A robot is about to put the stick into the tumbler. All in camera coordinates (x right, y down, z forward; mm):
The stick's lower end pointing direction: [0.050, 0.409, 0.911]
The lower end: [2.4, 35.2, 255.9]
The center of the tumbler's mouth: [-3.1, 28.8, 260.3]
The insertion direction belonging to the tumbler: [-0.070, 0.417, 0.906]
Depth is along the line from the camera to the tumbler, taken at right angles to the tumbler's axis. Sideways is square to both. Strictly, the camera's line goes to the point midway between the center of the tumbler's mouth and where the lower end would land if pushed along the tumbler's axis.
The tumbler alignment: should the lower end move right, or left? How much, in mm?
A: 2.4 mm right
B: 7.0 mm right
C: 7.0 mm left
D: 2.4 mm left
C
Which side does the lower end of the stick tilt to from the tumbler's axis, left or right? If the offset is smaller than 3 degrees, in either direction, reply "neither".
Right
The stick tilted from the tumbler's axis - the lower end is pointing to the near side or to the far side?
Far side
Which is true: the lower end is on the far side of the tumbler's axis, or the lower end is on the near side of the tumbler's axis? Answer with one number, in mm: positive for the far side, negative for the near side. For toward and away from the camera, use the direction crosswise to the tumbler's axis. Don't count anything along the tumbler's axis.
-6.4
